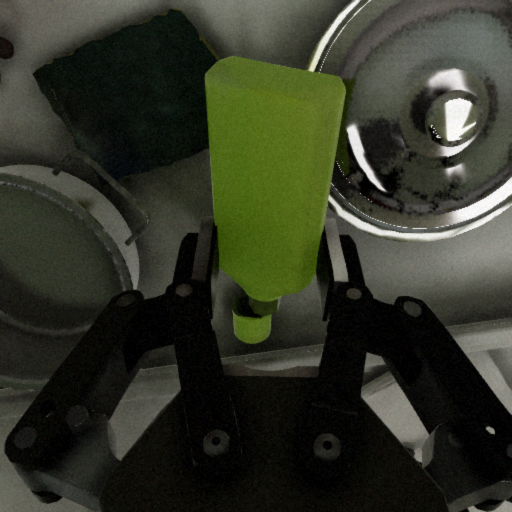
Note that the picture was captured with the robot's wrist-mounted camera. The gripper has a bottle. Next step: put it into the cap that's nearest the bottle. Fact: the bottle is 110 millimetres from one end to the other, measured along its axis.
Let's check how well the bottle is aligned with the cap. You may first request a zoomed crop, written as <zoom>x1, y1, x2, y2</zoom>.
<zoom>200, 240, 360, 400</zoom>
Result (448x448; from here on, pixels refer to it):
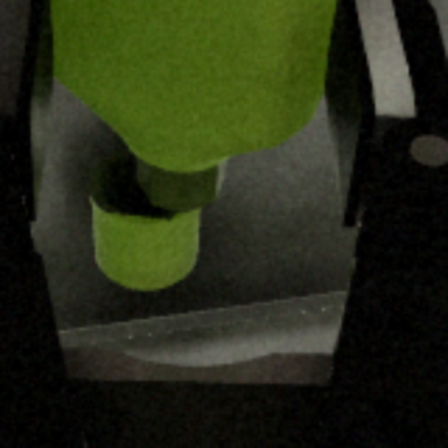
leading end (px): [180, 177]
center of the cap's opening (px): [146, 183]
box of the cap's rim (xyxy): [98, 152, 193, 216]
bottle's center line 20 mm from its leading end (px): [184, 99]
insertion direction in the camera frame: [0.00, 0.81, 0.59]
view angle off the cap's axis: 48°
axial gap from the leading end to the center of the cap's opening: 4.3 mm
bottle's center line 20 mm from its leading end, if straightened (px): [182, 82]
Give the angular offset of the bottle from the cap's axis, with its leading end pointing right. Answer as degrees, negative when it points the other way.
-1
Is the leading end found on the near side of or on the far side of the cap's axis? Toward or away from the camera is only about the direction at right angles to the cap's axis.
near side
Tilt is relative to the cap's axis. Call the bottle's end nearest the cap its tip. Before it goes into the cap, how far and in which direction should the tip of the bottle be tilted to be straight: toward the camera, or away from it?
11° toward the camera
